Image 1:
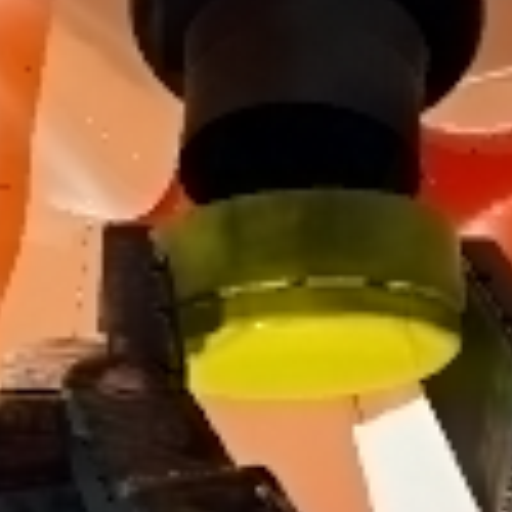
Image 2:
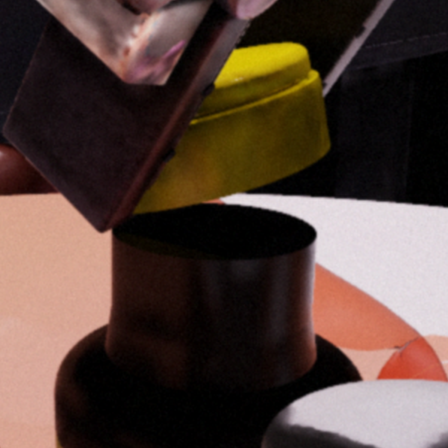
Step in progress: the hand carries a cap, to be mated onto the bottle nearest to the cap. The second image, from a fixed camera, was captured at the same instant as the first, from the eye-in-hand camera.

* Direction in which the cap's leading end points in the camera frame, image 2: [0.25, 0.94, 0.23]
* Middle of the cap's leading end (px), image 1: (300, 247)
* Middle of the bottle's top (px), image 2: (212, 228)
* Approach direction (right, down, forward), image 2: [0.01, 0.96, 0.27]
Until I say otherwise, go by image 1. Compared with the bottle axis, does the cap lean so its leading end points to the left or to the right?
Left
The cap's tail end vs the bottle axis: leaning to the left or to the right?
Right
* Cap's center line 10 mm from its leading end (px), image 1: (303, 325)
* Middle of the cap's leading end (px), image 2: (198, 171)
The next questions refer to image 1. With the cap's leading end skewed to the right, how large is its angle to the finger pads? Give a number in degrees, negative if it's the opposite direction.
-1
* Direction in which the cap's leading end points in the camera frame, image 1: [0.05, -0.90, 0.43]
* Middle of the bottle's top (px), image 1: (300, 177)
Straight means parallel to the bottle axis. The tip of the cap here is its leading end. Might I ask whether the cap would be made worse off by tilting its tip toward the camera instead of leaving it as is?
Yes
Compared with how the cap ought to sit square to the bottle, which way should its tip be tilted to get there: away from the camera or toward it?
Away from the camera
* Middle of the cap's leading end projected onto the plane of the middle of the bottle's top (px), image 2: (196, 227)
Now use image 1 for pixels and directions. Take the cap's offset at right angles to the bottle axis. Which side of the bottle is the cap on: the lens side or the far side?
the far side
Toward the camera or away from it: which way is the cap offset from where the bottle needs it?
Away
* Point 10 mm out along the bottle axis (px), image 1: (296, 245)
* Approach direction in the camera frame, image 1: [0.19, -0.79, 0.59]
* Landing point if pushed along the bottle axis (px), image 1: (303, 188)
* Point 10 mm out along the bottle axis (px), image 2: (214, 165)
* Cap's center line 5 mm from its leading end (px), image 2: (190, 139)
